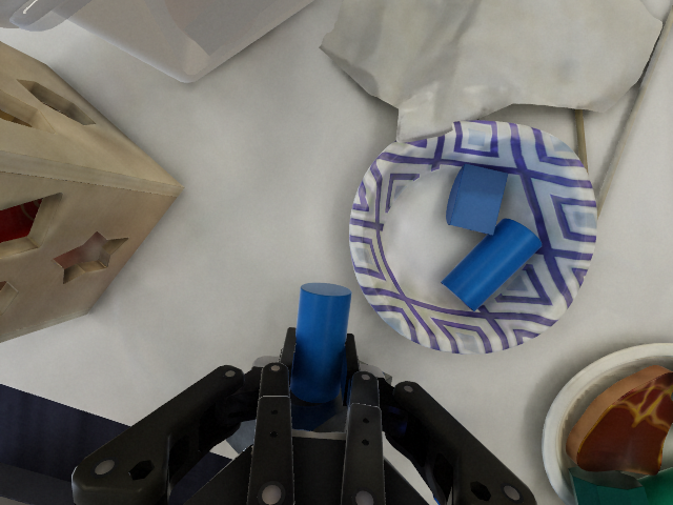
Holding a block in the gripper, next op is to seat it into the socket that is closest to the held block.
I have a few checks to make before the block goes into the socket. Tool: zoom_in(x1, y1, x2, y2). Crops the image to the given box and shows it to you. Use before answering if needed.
zoom_in(210, 260, 410, 460)
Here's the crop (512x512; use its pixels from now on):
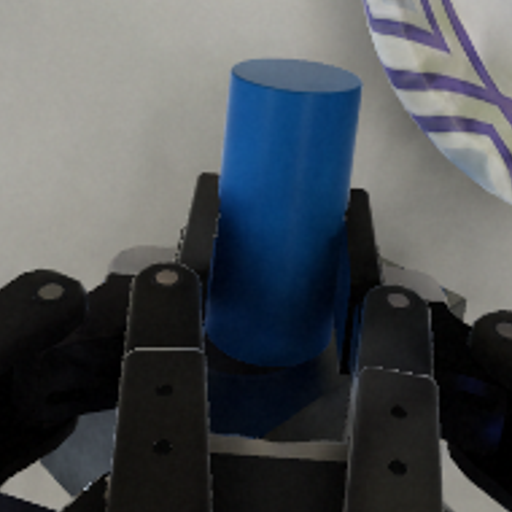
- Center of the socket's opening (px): (243, 332)
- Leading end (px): (269, 327)
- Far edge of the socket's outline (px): (249, 297)
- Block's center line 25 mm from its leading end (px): (280, 224)
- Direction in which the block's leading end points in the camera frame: [-0.11, 0.99, 0.12]
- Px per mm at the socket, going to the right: 4.3
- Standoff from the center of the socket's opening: 2.4 mm
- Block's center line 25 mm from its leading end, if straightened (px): (281, 224)
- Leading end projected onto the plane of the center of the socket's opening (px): (267, 336)
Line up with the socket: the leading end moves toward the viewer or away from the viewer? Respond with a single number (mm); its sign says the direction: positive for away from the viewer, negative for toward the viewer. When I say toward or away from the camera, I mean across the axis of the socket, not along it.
0.4
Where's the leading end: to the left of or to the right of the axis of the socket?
Right
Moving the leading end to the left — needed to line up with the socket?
Yes
